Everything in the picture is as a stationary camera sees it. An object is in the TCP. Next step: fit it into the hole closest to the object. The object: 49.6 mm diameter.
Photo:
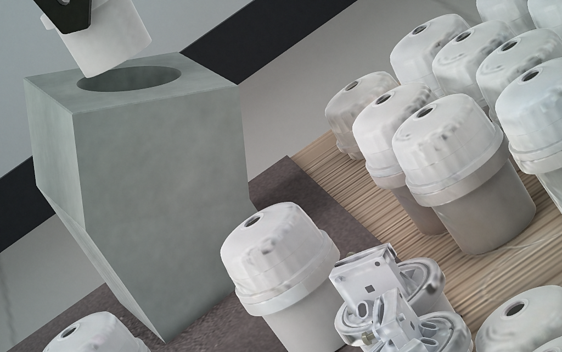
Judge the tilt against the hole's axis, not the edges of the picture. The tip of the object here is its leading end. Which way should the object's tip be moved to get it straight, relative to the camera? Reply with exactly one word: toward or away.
away
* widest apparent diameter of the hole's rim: 106 px
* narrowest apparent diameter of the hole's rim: 23 px
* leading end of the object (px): (118, 59)
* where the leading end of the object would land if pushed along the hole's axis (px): (121, 79)
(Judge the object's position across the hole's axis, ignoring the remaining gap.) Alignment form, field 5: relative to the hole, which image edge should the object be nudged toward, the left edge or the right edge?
Right edge
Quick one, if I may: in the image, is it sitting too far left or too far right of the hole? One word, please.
left
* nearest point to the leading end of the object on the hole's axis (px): (126, 58)
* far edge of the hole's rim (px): (127, 67)
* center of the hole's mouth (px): (129, 78)
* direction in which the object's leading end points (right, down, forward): [0.48, 0.85, 0.22]
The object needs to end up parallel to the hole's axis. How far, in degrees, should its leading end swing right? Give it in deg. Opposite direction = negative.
-23
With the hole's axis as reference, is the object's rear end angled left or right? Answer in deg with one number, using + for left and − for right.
+23
